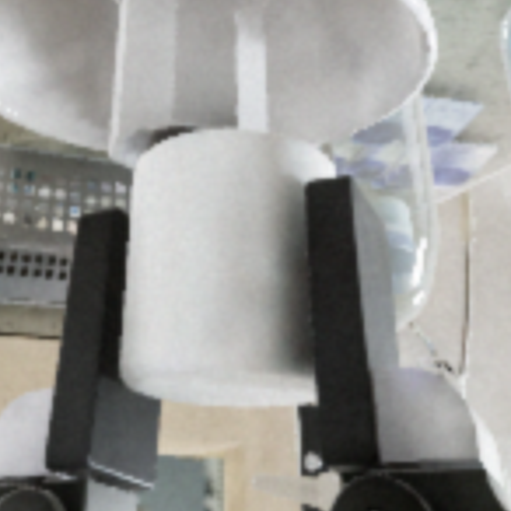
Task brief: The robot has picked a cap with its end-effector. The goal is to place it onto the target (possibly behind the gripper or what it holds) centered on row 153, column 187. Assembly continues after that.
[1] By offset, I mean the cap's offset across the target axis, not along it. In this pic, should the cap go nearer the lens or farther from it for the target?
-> Farther
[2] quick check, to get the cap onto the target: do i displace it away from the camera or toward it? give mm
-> away from the camera, 4.5 mm
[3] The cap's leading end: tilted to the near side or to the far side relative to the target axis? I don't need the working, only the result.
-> far side
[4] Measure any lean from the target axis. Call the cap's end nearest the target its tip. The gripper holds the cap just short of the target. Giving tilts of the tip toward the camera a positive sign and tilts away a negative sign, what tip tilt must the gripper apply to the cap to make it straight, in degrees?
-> +3°
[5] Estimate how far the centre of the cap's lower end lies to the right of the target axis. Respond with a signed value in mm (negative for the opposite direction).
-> +8.4
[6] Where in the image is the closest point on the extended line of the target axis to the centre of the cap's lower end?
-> (186, 176)
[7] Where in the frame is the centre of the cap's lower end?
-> (234, 168)
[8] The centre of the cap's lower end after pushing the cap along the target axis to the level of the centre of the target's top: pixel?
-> (234, 144)
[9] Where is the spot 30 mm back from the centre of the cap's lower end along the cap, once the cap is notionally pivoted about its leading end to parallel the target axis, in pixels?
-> (237, 360)
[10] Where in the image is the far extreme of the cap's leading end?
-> (232, 203)
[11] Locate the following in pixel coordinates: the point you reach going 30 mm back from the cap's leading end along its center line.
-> (233, 359)
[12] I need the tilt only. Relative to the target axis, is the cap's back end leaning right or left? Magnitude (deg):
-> left, 1°
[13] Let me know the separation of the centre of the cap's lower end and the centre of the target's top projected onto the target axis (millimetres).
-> 4.2 mm
